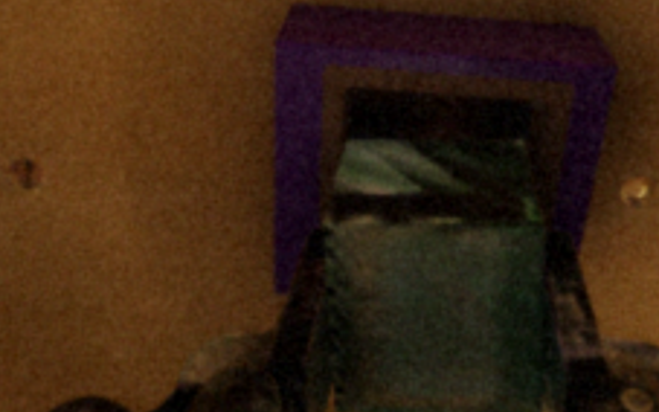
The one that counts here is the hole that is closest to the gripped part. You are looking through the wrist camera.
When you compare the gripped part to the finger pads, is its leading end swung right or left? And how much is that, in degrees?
0°

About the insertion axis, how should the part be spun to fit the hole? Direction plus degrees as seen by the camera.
CW 6°

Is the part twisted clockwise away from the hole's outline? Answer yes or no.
No

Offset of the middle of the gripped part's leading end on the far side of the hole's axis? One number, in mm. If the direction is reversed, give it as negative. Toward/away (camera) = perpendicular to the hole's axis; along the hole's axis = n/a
5.7

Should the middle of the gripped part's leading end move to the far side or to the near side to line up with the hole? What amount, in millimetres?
5.7 mm to the near side

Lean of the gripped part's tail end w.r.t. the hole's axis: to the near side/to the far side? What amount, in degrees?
7° to the near side

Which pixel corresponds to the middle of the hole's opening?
(439, 186)

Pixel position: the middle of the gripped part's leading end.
(437, 223)

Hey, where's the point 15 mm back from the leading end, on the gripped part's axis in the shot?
(437, 269)

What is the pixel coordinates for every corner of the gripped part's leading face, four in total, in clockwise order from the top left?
(346, 138), (527, 138), (524, 304), (354, 301)

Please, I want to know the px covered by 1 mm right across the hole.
4.5

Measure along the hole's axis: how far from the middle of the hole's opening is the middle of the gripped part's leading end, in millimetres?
5.1 mm

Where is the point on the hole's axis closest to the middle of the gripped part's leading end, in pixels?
(440, 202)

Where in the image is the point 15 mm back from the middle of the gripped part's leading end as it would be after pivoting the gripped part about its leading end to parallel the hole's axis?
(439, 277)

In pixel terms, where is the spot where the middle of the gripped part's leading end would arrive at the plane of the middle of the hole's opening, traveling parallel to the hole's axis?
(437, 207)

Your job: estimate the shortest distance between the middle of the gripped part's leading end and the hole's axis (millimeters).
5.7
